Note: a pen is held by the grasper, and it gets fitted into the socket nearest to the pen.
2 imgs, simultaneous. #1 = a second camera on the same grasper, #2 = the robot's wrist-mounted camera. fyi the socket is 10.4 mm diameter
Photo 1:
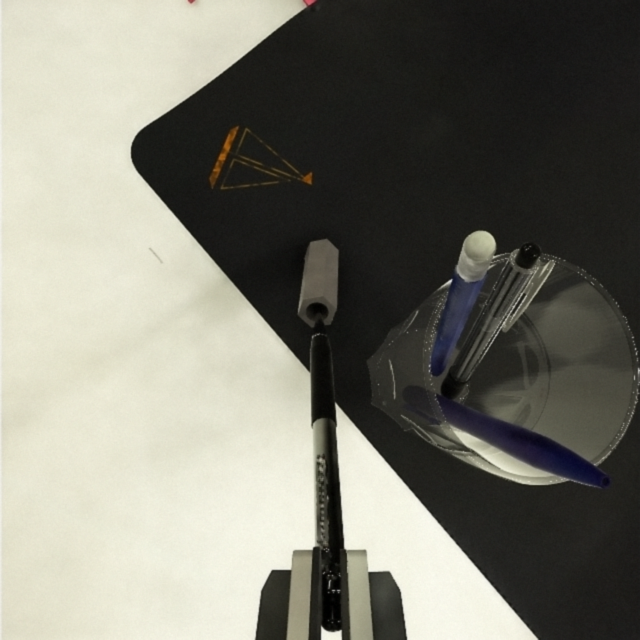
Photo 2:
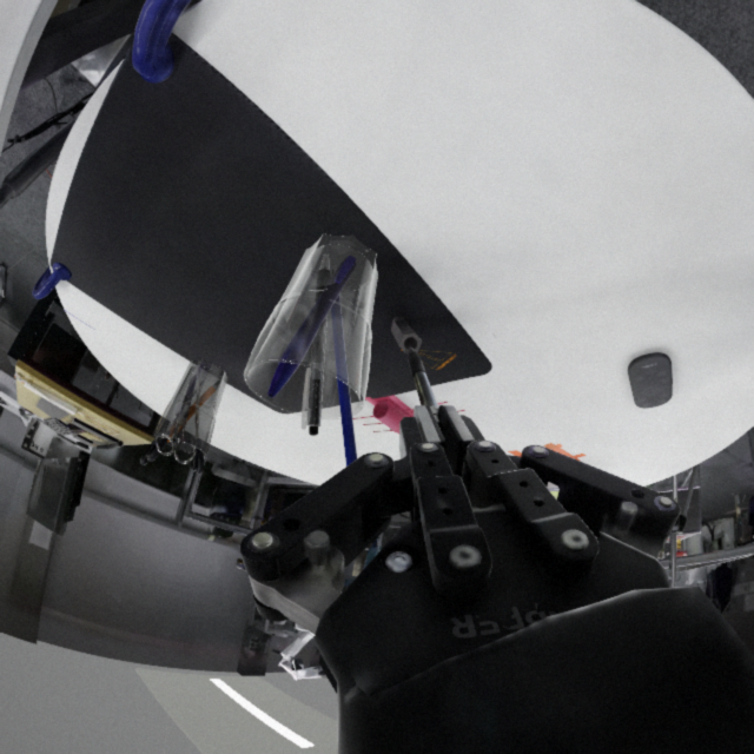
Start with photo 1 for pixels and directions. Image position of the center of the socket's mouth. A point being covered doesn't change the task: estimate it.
(317, 312)

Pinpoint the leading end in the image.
(318, 314)

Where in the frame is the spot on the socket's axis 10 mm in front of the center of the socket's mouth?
(316, 324)

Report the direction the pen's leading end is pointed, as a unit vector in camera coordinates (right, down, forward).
[-0.03, -0.56, 0.83]

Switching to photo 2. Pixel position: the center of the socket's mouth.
(410, 343)

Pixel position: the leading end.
(410, 347)

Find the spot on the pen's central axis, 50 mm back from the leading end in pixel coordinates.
(416, 368)

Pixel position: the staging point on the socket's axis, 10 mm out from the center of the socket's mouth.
(412, 347)

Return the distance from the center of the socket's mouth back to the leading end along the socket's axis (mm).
4.8 mm

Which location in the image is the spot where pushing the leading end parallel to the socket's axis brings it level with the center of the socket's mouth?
(409, 346)

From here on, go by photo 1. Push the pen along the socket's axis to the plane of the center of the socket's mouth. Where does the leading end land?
(319, 308)

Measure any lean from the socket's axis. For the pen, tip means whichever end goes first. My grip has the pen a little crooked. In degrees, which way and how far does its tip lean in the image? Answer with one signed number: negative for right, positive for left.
4°

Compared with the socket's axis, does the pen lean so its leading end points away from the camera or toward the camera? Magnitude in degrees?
away, 1°

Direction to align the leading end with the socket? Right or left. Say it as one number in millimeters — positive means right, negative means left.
-0.9

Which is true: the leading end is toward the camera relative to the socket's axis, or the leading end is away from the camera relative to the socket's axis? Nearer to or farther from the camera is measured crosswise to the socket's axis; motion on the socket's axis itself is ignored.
toward

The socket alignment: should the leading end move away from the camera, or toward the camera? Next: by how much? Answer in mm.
away, 2.1 mm
